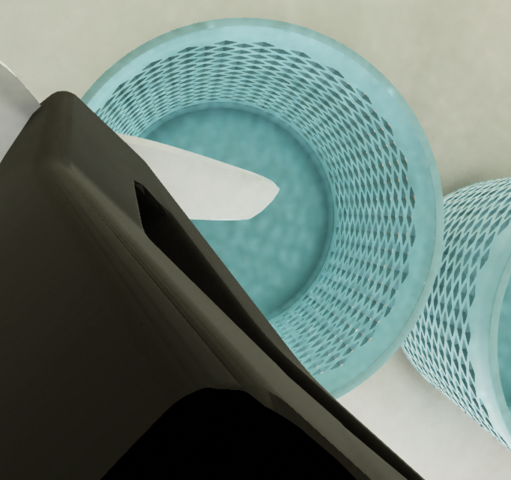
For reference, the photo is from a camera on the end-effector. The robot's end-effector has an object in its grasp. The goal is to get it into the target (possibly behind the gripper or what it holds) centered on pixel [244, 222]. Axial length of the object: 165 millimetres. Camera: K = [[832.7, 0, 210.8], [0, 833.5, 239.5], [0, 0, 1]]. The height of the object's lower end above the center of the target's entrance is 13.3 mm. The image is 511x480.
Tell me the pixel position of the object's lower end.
(264, 201)
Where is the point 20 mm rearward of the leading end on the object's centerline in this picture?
(234, 195)
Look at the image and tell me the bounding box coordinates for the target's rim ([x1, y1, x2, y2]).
[49, 26, 436, 414]
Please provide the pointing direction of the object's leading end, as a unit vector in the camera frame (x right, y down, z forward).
[0.35, 0.01, 0.94]
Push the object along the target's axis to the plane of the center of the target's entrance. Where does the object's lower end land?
(258, 202)
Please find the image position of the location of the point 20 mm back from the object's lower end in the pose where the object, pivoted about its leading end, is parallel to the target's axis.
(276, 200)
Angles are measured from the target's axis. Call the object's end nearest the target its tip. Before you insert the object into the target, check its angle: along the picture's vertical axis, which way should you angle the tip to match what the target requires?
Up
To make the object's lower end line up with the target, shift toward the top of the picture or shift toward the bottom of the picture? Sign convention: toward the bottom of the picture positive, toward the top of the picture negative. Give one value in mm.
4.5
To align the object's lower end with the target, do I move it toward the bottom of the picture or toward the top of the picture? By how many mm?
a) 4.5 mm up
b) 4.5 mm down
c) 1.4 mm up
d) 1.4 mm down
b
